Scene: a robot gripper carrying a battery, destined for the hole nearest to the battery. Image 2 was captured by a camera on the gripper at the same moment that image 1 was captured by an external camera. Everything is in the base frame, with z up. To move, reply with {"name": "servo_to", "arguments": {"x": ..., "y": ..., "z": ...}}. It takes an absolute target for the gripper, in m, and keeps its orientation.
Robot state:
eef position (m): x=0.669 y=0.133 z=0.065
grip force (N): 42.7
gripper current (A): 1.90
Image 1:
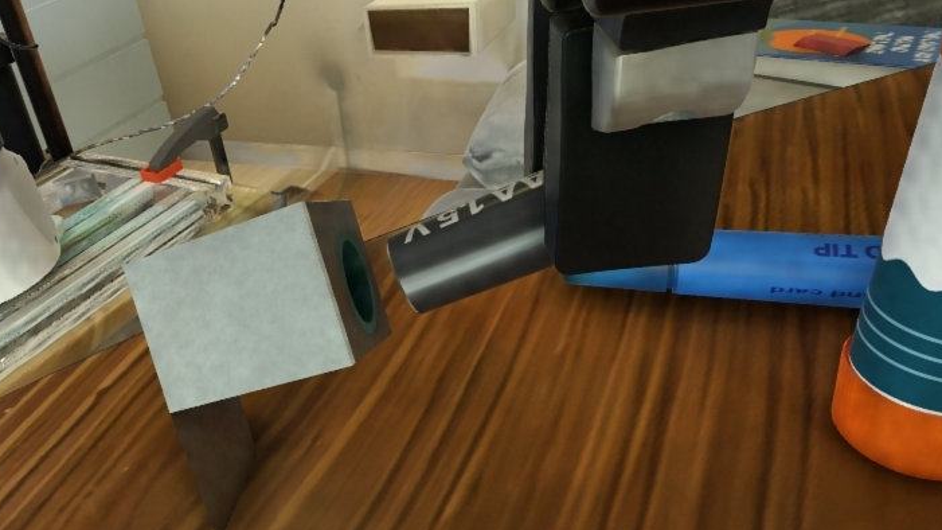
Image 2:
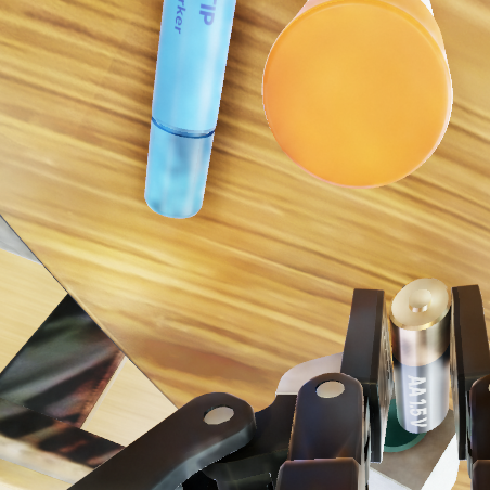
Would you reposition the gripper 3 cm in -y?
{"name": "servo_to", "arguments": {"x": 0.669, "y": 0.103, "z": 0.065}}
